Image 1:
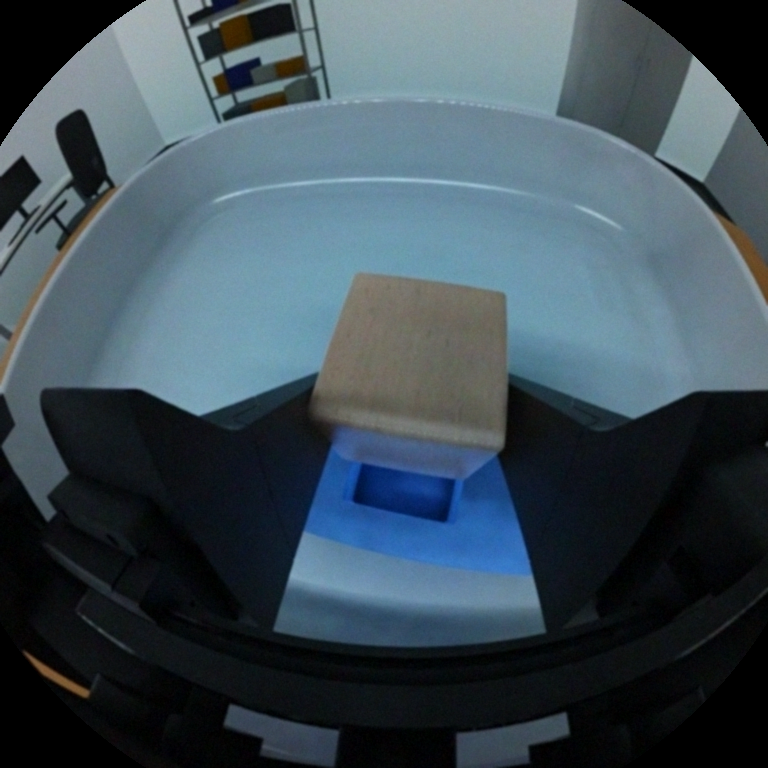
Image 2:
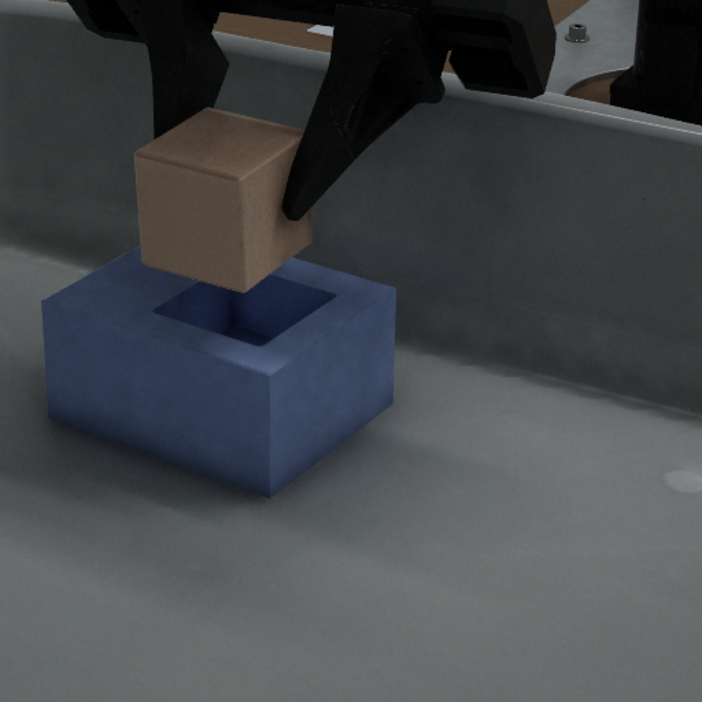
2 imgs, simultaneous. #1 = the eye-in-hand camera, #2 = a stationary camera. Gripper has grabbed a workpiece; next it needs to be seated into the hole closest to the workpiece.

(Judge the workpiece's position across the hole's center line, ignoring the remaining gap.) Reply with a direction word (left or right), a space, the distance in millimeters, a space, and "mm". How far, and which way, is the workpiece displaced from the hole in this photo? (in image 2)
left 6.1 mm
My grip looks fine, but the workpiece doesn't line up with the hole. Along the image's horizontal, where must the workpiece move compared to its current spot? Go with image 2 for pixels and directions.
To the right of it.
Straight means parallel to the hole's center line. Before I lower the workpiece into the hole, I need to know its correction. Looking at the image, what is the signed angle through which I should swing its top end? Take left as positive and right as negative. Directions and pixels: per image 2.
-1.8°
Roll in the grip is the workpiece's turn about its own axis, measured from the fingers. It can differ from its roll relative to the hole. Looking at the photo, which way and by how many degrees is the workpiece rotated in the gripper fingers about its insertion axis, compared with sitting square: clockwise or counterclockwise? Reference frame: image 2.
clockwise, 9.7°
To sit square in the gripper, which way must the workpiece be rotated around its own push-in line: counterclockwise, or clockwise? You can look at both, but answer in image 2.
It must be rotated counterclockwise, by 9.7 degrees.
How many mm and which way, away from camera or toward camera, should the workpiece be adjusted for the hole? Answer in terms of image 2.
11.8 mm away from the camera.
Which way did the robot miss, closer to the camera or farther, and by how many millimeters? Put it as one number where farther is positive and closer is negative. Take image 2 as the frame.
-11.8 mm
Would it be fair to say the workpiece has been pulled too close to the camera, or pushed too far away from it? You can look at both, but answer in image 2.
pulled
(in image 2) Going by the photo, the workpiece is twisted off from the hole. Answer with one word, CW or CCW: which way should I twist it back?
CW
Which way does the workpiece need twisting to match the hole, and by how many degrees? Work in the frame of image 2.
Clockwise, 2.0°
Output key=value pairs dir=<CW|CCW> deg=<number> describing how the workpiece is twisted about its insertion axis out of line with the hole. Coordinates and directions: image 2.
dir=CCW deg=2.0
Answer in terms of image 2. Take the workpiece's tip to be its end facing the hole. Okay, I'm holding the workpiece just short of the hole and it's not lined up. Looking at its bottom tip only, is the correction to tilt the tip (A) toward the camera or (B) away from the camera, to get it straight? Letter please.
A
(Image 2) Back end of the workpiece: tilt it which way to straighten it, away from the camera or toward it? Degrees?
Away from the camera, 2.1°
